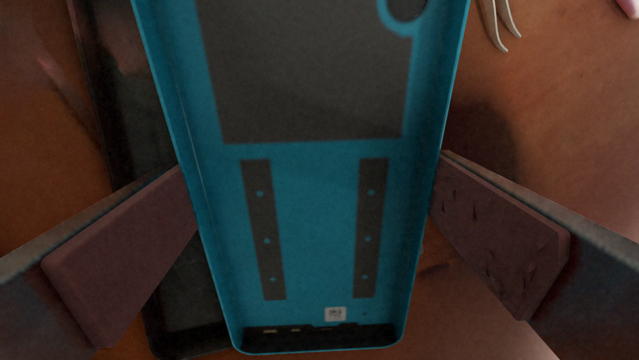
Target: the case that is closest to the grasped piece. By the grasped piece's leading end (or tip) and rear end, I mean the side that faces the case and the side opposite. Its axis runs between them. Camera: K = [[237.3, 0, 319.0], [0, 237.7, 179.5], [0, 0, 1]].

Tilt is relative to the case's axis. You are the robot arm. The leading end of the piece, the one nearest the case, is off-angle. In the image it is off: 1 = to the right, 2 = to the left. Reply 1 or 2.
1

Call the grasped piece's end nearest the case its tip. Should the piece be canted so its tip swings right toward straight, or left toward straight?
Left

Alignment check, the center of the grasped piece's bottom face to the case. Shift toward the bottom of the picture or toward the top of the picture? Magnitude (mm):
Down, 1.8 mm

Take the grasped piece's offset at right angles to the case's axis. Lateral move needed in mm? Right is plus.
-31.6 mm

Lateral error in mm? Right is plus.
31.6 mm

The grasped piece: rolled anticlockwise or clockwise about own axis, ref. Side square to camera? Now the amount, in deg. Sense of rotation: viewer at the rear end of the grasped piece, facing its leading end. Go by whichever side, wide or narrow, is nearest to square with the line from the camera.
Anticlockwise, 1°

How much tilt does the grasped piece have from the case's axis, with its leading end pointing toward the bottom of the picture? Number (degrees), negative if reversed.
-14

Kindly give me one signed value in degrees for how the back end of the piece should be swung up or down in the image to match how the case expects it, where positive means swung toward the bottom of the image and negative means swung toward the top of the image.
-14°

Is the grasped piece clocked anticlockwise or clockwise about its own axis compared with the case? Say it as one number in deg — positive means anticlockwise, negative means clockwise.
1
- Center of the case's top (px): (224, 178)
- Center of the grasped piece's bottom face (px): (312, 184)
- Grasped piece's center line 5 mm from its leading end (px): (312, 190)
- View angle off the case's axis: 12°
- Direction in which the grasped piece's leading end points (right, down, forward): [-0.04, -0.42, 0.90]
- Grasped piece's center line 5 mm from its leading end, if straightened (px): (315, 187)
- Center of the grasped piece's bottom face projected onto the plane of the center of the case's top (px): (297, 171)
